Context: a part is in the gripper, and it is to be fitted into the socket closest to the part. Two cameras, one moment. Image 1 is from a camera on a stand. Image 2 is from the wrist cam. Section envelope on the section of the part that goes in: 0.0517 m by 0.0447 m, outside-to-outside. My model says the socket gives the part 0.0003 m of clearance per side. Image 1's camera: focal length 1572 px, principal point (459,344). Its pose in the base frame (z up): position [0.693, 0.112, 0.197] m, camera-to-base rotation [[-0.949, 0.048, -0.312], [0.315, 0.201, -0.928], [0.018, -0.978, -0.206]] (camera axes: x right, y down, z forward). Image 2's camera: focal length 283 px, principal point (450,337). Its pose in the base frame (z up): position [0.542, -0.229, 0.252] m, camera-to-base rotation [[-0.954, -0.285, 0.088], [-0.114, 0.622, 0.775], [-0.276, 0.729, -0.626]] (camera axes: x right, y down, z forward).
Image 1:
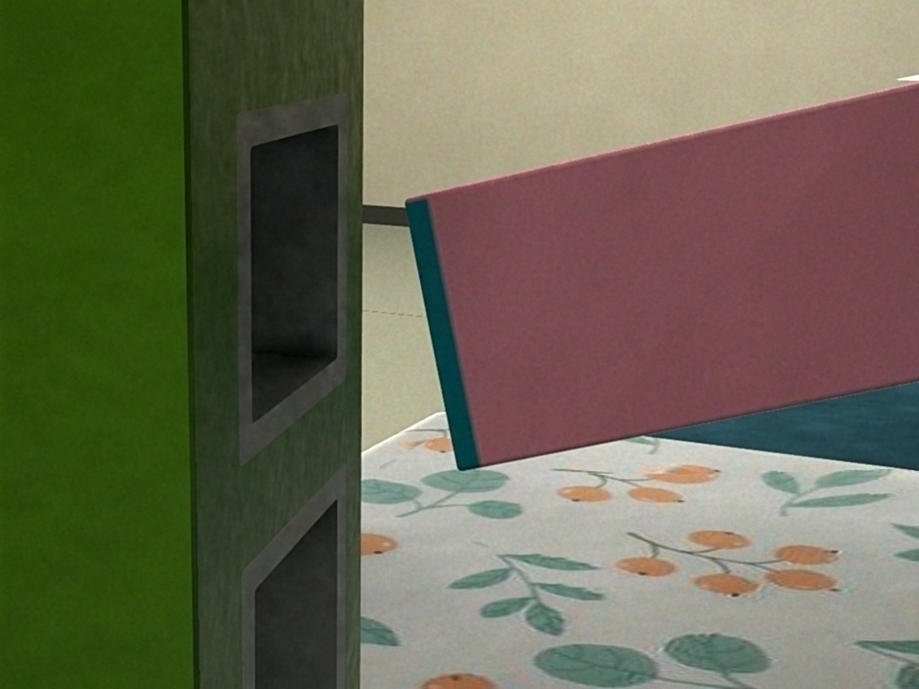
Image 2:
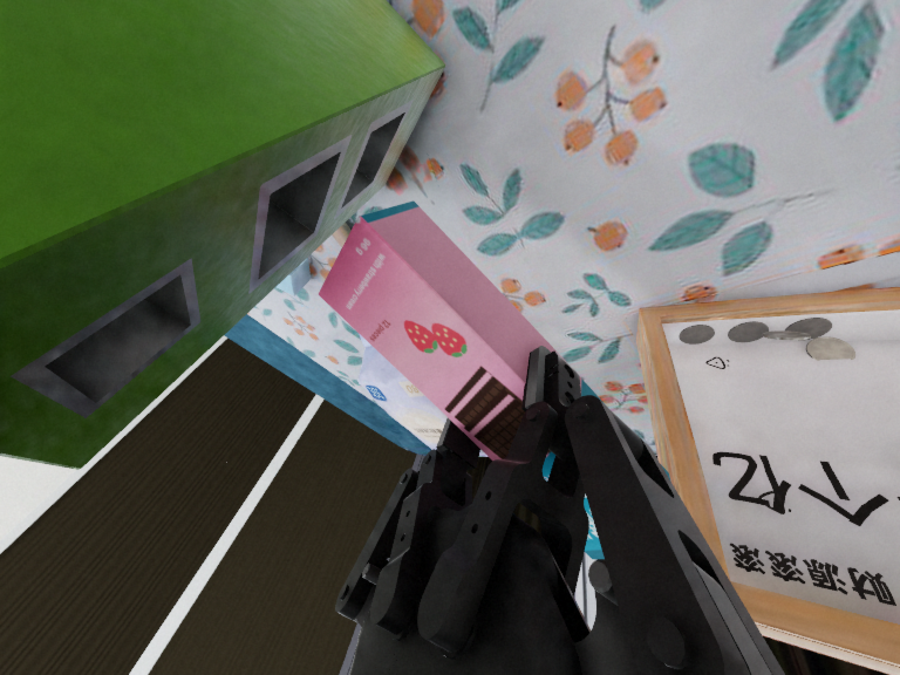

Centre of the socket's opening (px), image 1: (298,263)
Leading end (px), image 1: (457,328)
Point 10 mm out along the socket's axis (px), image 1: (353,265)
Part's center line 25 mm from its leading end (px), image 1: (597,299)
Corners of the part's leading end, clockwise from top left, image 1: (397,198), (458,208), (506,437), (456,473)
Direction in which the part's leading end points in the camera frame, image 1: [-0.96, 0.20, 0.19]
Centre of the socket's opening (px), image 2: (298,218)
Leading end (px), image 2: (365,246)
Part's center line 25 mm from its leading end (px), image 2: (401,282)
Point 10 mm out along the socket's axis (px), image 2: (318,233)
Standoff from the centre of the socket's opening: 28.5 mm
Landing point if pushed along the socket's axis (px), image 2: (312,206)
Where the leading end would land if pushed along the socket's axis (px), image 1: (300,319)

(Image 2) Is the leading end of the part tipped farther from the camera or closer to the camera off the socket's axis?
Farther

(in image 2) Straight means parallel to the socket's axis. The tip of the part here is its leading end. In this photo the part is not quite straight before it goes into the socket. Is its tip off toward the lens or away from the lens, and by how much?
Away from the lens, 11.9°

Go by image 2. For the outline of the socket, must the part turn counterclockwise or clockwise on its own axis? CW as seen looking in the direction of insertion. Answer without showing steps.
Counterclockwise

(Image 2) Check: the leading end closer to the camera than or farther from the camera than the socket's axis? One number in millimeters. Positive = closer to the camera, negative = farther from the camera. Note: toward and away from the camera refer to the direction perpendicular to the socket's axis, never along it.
-6.5

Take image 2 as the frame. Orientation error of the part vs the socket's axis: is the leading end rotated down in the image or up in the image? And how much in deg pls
8.9° up

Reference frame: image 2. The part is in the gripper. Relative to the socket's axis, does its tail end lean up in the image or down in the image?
Down

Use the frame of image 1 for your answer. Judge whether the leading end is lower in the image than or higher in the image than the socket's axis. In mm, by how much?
10.0 mm lower

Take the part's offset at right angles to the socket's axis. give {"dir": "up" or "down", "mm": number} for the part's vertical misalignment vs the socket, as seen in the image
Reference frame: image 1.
{"dir": "down", "mm": 10.0}
